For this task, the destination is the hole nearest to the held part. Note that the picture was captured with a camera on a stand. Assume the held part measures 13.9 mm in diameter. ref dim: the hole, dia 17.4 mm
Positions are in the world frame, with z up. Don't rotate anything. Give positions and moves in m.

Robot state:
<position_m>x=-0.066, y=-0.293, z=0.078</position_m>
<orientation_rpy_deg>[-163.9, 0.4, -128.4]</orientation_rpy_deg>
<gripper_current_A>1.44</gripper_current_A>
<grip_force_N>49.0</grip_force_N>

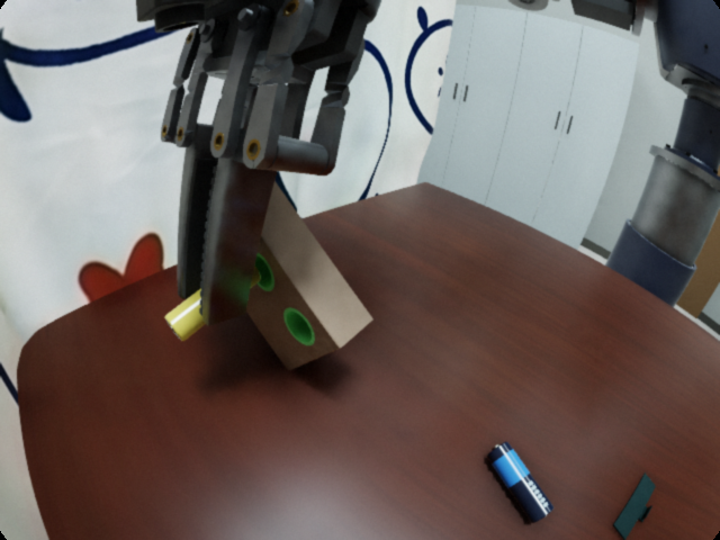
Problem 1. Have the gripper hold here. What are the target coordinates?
x=-0.066, y=-0.293, z=0.078
